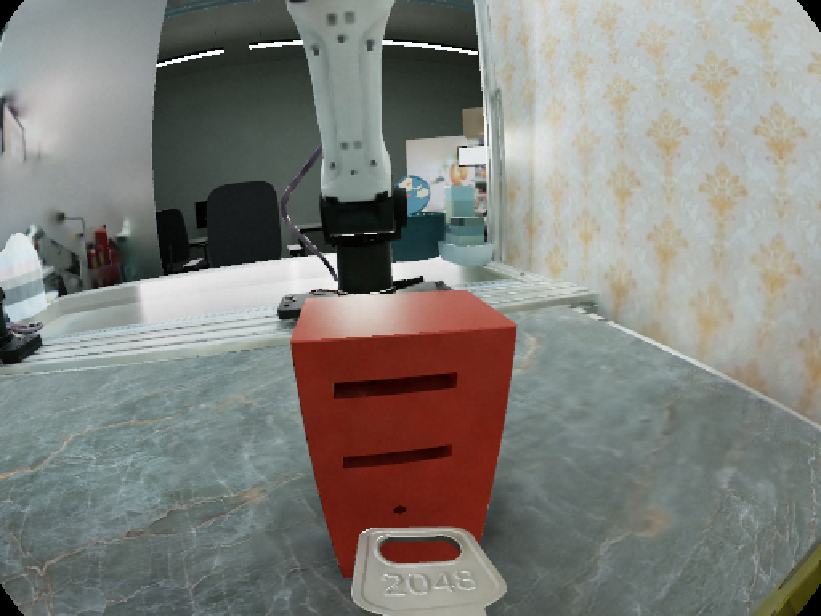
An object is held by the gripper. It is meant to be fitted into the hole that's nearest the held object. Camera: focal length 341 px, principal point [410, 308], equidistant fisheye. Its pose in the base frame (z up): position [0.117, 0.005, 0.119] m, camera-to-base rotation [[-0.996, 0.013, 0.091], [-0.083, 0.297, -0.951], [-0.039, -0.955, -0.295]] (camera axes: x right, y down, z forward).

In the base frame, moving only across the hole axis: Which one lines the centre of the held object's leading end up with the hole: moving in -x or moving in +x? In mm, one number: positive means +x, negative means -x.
-0.8
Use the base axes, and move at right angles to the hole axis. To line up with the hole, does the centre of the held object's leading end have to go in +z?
no
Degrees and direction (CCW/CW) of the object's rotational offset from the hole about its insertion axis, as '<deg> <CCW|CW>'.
12 CW
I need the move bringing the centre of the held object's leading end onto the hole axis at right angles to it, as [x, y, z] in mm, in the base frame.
[-0.8, -0.2, -3.2]
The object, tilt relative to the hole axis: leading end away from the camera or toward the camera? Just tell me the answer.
away
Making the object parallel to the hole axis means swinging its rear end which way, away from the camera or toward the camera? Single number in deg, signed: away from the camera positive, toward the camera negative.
5
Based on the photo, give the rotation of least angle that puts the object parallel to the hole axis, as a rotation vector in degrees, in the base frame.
[-4, -1, 1]
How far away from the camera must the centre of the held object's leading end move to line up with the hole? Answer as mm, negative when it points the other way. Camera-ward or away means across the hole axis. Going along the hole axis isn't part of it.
3.3
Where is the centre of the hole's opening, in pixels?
[398, 457]
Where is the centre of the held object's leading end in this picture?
[414, 530]
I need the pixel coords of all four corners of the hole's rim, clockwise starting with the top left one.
[341, 457], [452, 444], [451, 456], [343, 468]
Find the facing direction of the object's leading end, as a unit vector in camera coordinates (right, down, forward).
[-0.17, -0.21, 0.96]
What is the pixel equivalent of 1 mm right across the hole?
4.0
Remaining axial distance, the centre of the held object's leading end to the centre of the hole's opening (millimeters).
25.1 mm
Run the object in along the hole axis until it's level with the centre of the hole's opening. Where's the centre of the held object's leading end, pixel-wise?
[394, 448]
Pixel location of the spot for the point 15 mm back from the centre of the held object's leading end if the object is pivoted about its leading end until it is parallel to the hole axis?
[434, 597]
